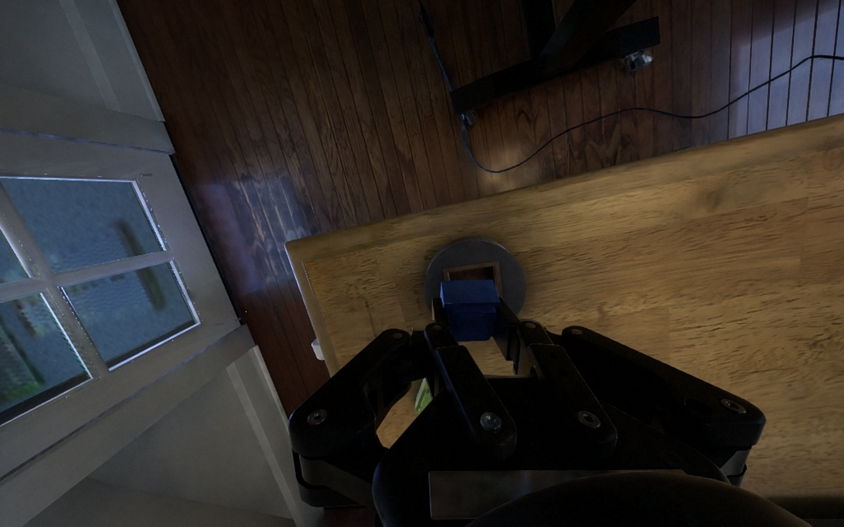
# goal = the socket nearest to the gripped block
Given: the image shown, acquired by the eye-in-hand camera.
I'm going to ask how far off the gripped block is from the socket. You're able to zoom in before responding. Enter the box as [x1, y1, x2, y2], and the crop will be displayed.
[400, 250, 520, 370]
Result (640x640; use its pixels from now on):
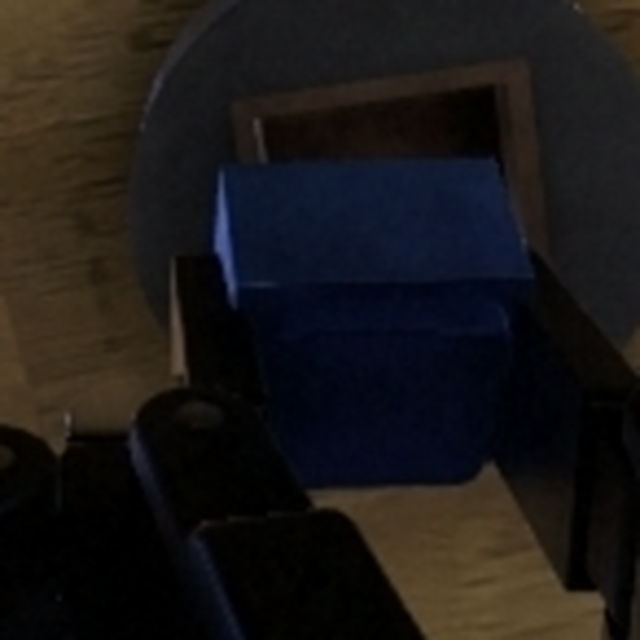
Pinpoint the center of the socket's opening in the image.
(395,218)
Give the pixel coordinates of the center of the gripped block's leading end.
(344,257)
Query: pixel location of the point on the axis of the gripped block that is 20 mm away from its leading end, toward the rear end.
(372,387)
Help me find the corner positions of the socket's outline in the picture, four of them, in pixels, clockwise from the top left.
(254,118), (507,82), (534,317), (290,346)
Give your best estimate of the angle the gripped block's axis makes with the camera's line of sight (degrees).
47 deg
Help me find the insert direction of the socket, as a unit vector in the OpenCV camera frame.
[0.10, -0.25, 0.96]
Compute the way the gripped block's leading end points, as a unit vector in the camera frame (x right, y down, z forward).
[-0.03, -0.62, 0.79]
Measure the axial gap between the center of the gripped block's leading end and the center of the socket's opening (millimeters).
19 mm
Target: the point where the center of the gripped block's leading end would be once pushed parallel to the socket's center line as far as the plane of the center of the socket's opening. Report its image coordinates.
(336,203)
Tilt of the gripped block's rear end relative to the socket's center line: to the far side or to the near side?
far side
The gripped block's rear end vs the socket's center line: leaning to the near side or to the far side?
far side
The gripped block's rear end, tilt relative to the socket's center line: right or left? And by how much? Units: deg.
right, 2 deg
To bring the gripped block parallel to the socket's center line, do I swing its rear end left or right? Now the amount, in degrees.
left, 2 deg
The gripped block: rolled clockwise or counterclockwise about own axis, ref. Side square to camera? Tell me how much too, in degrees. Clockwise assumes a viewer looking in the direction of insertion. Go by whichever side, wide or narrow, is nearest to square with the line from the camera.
clockwise, 14 deg
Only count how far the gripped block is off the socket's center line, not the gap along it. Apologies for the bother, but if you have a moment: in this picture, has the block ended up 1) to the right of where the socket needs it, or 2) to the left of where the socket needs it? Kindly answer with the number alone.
2
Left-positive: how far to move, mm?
-7 mm
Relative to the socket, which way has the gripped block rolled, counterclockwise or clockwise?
clockwise
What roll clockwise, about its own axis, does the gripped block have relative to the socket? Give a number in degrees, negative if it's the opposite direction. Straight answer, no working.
+11
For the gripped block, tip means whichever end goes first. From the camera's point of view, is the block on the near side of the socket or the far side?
The near side.
